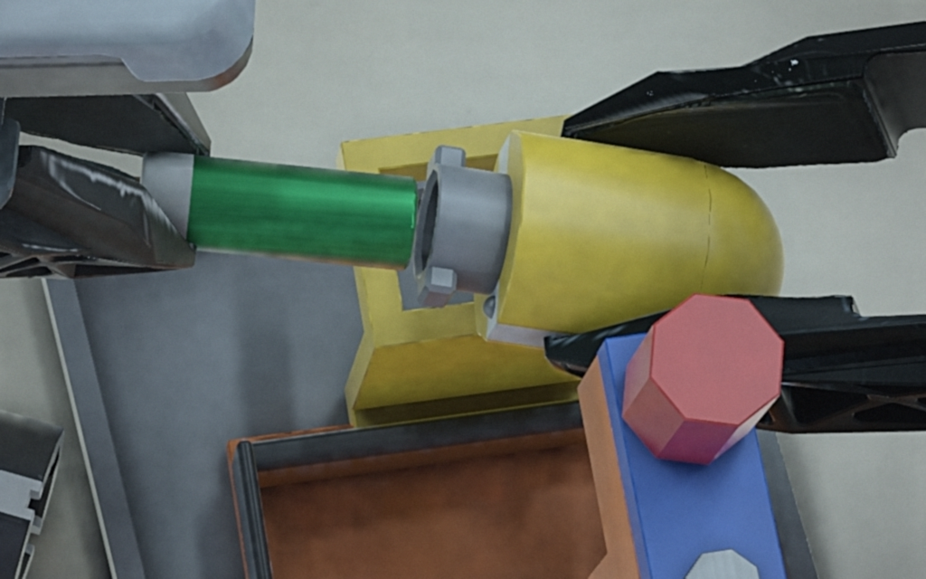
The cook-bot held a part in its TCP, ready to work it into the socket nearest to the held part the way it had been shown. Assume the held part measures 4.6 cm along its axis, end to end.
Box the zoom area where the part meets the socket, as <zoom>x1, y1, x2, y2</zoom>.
<zoom>70, 0, 540, 470</zoom>
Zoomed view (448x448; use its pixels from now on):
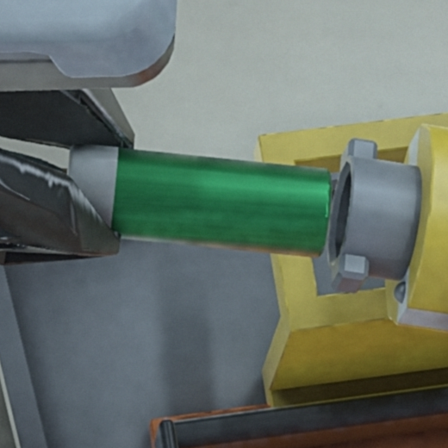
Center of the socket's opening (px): [339, 212]
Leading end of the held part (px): [327, 213]
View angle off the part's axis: 85.1°
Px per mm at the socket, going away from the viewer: 0.9
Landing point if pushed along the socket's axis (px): [344, 216]
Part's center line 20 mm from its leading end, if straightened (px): [210, 195]

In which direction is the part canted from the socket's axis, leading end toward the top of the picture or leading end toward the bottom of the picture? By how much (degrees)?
3.0° up

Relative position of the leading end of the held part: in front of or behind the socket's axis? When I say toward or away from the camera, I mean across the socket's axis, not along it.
In front

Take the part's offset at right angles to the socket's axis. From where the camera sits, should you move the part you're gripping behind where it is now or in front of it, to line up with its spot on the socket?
Behind

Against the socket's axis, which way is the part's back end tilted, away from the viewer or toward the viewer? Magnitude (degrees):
4.1° away
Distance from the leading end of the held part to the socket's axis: 5 mm
